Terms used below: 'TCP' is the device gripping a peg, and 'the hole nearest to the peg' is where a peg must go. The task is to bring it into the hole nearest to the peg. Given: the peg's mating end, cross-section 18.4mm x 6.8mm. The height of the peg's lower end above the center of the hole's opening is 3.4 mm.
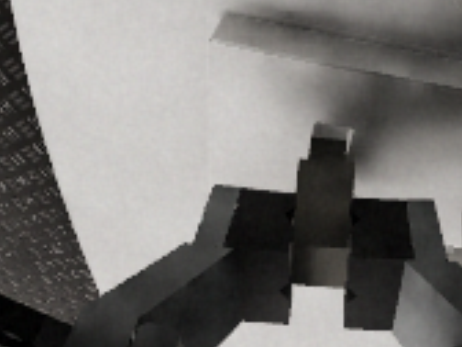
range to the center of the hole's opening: 11.2 cm
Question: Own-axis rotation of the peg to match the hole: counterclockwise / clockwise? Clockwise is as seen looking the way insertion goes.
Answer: clockwise
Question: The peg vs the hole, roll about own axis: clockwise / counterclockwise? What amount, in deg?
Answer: 6.4 degrees counterclockwise
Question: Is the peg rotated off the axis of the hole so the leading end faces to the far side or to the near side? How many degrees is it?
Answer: 14.4 degrees to the far side
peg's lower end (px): (326, 176)
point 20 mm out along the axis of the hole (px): (313, 240)
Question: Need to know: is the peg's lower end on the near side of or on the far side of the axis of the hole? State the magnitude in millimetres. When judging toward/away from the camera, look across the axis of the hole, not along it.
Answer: 2 mm to the far side
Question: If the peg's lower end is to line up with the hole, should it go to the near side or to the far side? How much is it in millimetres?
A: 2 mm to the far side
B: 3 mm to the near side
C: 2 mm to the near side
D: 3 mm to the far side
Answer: C
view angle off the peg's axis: 36.4 degrees
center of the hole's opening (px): (326, 158)
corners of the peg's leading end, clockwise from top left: (311, 137), (346, 139), (340, 212), (307, 210)
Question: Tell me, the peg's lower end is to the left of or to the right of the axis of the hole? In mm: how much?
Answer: 0 mm
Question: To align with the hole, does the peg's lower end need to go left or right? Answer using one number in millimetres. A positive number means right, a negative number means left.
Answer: 0
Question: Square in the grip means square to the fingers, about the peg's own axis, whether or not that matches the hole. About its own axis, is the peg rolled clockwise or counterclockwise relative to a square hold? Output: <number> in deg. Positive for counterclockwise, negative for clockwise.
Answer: -0.4
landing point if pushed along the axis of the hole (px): (328, 164)
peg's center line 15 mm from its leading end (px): (322, 225)
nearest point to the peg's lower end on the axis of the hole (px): (324, 171)
